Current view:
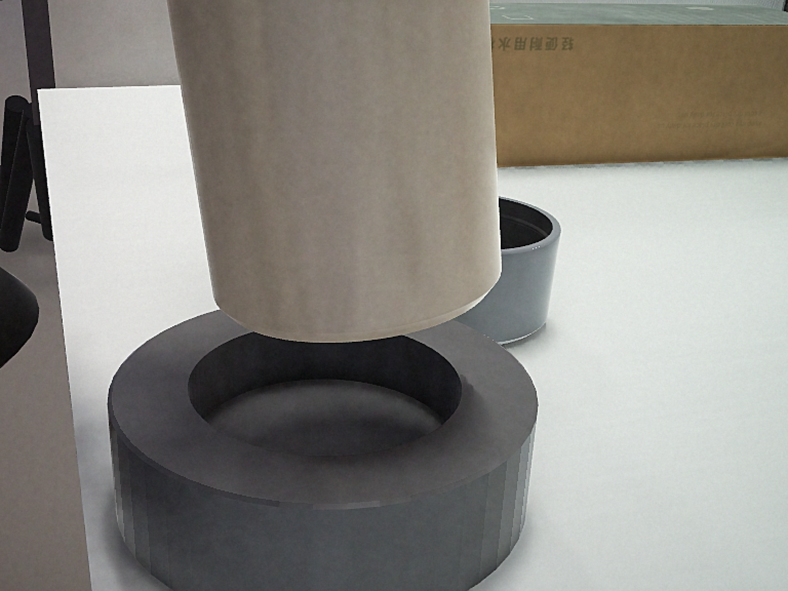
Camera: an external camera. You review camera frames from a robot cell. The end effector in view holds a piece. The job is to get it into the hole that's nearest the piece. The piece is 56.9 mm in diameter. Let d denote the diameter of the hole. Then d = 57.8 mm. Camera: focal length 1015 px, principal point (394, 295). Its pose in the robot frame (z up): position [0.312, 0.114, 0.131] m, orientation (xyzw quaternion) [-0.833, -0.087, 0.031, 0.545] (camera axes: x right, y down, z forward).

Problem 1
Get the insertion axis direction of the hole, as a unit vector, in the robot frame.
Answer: [0.00, 0.00, -1.00]
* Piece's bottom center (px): (358, 289)
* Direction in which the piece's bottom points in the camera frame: [0.08, 0.93, 0.36]
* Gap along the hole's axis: 0.0235 m
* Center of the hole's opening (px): (326, 381)
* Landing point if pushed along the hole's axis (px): (355, 392)
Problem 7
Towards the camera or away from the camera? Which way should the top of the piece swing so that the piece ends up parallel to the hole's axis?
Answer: Towards
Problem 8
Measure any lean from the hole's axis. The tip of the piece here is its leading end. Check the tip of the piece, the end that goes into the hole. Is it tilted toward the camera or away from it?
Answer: Toward the camera
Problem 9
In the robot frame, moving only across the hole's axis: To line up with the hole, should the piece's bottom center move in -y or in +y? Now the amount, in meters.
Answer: 0.0033 m +y
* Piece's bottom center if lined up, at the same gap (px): (328, 279)
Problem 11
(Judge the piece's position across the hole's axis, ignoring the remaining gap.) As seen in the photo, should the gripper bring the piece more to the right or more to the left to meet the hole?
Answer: It should bring it more to the left.
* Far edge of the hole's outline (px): (329, 322)
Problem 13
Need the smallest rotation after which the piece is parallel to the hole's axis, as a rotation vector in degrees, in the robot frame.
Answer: [1, 8, 0]
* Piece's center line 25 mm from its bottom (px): (346, 167)
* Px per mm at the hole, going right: 4.7
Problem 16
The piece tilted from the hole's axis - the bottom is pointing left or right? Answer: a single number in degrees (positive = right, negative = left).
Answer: 7
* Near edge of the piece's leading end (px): (358, 344)
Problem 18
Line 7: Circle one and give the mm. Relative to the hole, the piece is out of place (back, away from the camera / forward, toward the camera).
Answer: Forward, toward the camera, 4.7 mm
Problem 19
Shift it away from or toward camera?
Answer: Away
